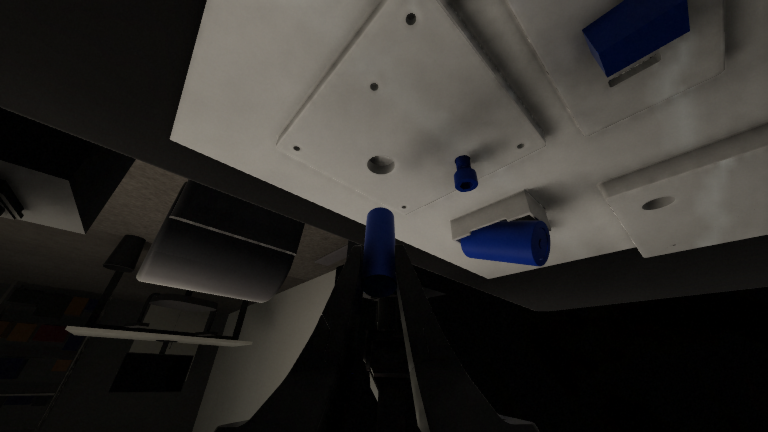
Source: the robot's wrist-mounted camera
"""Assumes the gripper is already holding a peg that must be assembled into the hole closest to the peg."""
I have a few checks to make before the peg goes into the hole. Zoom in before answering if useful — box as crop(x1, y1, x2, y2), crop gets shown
crop(280, 110, 480, 310)
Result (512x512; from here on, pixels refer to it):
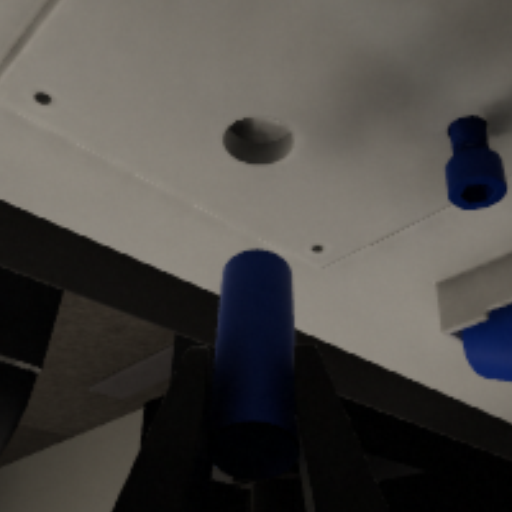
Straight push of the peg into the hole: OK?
Not yet. Tilt the peg's rear end 22° away from the camera, pivoting on its leading end. Move the peg 1.1 mm left and 7.7 mm towards the camera. Then guide it straight in.
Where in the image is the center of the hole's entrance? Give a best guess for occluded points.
[258, 142]
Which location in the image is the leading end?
[257, 276]
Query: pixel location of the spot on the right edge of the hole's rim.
[294, 143]
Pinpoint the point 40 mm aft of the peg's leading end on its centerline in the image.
[254, 412]
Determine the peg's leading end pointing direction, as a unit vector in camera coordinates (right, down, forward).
[0.00, -0.62, 0.79]
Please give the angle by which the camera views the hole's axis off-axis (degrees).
49°
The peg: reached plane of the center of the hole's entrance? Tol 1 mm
no
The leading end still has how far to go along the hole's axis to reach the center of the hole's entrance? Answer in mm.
33.4 mm
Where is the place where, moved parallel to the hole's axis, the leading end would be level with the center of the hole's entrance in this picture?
[262, 162]
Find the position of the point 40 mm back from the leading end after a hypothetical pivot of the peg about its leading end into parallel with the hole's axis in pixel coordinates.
[249, 450]
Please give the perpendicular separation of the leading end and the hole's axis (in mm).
7.8 mm
